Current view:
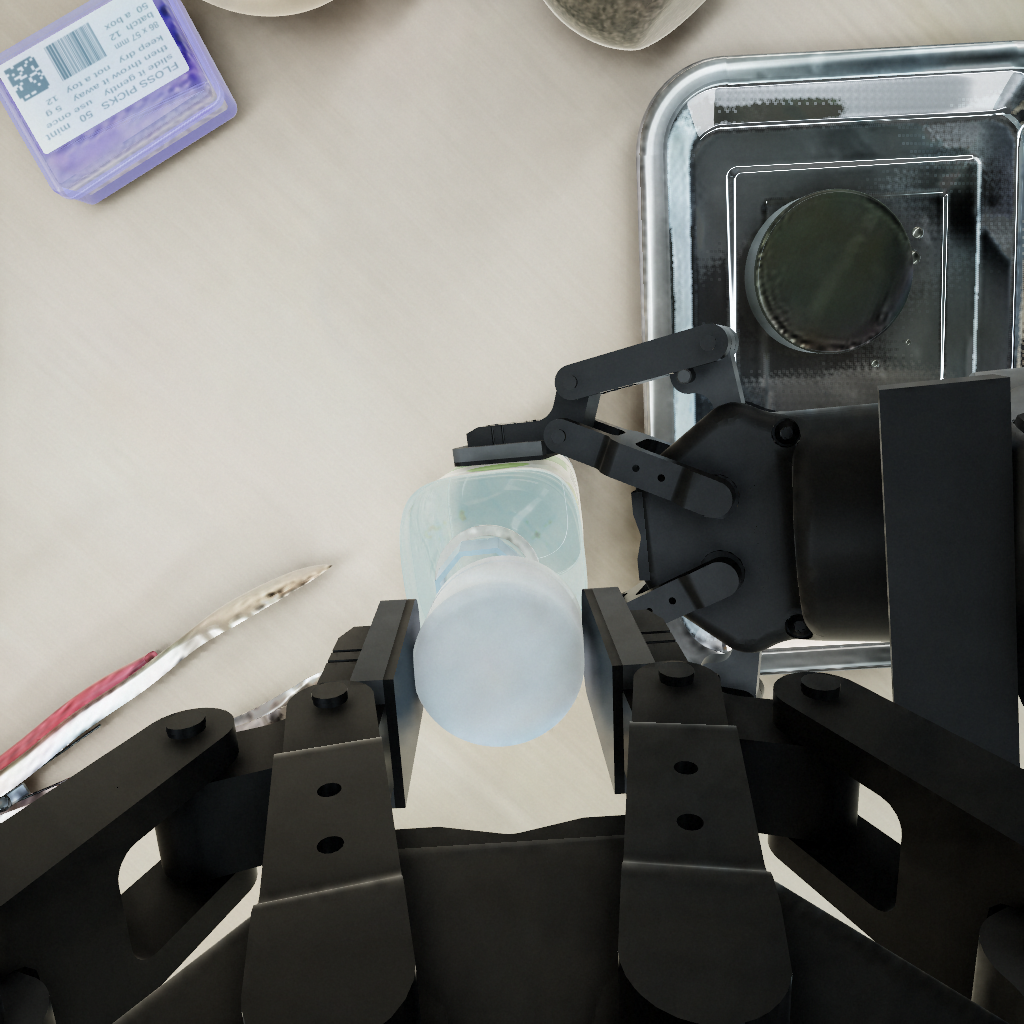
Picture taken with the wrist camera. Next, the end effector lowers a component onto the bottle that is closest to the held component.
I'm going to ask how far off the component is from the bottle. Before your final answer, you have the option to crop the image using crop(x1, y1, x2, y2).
crop(340, 400, 680, 740)
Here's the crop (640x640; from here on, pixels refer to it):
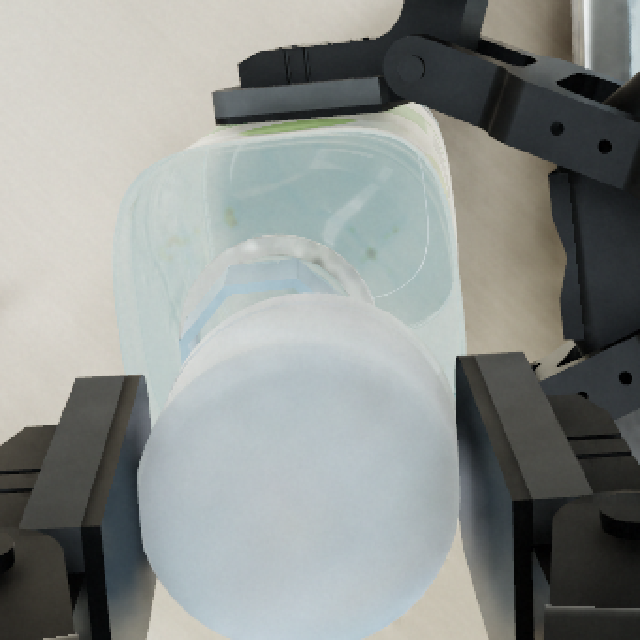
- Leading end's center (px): (310, 435)
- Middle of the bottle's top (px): (270, 367)
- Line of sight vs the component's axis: 19°

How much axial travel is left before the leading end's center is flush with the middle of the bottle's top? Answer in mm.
Hard to tell when looking along the axis: roughly 47 to 71 mm. A side view would settle it.
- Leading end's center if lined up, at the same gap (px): (262, 495)
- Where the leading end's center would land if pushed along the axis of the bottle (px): (306, 321)

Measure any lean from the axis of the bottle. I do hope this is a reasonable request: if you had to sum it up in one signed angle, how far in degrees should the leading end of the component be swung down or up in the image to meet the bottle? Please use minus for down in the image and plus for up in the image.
-2°

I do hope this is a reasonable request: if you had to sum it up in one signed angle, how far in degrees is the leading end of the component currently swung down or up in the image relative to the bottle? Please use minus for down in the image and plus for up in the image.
+2°

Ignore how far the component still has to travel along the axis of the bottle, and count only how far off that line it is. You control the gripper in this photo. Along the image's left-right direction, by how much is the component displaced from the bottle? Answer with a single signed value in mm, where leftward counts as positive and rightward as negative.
-5.3 mm

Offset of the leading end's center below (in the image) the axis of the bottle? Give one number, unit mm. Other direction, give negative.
-6.8
